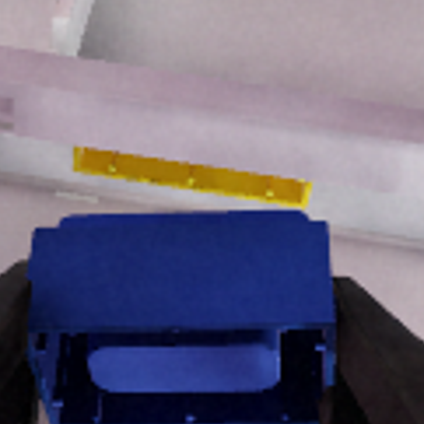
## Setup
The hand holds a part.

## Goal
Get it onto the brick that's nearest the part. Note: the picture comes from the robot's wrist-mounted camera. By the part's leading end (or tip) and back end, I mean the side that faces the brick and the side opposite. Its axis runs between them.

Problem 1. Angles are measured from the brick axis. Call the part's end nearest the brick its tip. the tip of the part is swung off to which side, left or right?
left
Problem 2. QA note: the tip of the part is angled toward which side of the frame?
Left
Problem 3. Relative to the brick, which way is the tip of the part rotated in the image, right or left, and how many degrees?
Left, 5 degrees
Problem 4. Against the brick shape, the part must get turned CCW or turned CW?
CW
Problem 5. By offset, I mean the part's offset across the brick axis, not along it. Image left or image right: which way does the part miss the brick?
Image right
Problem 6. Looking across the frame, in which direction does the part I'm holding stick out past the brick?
To the right.
